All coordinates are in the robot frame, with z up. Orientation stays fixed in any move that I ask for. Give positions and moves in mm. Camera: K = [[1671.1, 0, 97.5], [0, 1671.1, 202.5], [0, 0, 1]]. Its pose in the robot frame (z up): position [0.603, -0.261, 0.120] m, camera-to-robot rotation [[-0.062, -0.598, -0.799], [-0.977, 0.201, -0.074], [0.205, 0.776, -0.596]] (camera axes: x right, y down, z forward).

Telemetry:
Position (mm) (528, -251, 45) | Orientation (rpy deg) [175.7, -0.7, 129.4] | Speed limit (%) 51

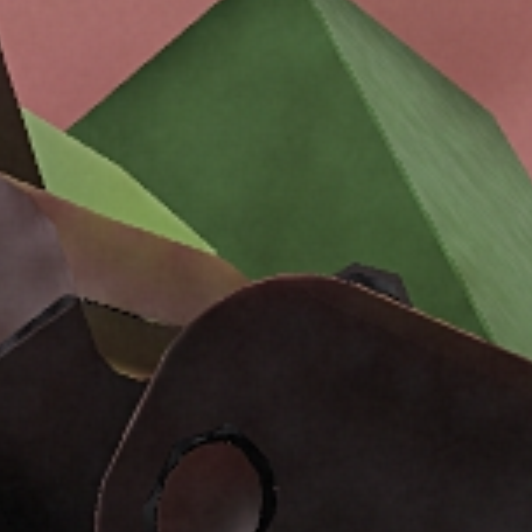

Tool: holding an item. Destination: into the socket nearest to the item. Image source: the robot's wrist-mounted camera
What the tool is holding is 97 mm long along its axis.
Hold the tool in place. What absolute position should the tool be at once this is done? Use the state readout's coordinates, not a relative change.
(528, -251, 45)
